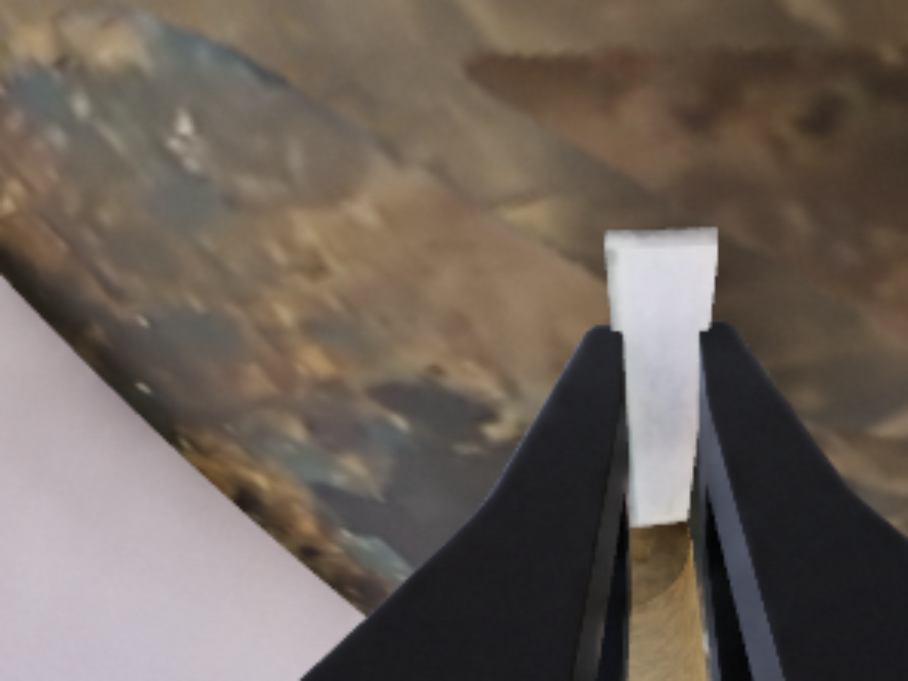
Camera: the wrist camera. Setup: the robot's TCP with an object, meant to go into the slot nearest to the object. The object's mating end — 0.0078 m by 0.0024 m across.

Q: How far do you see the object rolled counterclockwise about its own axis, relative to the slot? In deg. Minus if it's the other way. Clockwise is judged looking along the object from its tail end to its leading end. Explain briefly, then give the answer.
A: Across its leading end, its midline runs from [629, 518] to [686, 519]
Matched to the slot, that would run from [630, 514] to [686, 523]
So it's rolled about 11° counterclockwise
=> 11

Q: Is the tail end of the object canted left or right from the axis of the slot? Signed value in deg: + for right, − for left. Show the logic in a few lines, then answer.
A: Leading end at [658, 519]
30 mm back along its center line: [659, 305]
If it were straight, that would be at [629, 304]
The difference has a component of 29.8 px right
At about 11.55 px/mm, that's 29.8 / 11.55 = 2.6 mm
Its tail end leans asin(2.6 / 30) = 5° that way, so its leading end points left
=> 5

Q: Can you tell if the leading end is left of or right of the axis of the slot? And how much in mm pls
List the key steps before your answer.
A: Leading end at [658, 519], slot at [609, 548]
Gap along the axis ≈ 3.9 mm
Pushed straight in, it lands at [661, 541]
Its miss has a component of 52.5 px right
Scale that way ≈ 9.62 px/mm
Offset = 52.5 / 9.62 = 5.5 mm
=> right, 5.5 mm

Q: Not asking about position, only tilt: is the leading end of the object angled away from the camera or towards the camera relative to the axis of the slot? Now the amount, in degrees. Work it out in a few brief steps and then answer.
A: Leading end at [658, 519]
30 mm back along its center line: [659, 305]
If it were straight, that would be at [629, 304]
The difference has a component of 5.0 px towards the camera
At about 7.42 px/mm, that's 5.0 / 7.42 = 0.7 mm
Its tail end leans asin(0.7 / 30) = 1° that way, so its leading end points away from the camera
=> away, 1°
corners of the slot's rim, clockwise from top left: [573, 532], [652, 541], [646, 564], [566, 554]
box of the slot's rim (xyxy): [566, 532, 652, 564]
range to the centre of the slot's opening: 13.1 cm
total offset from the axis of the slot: 5.5 mm
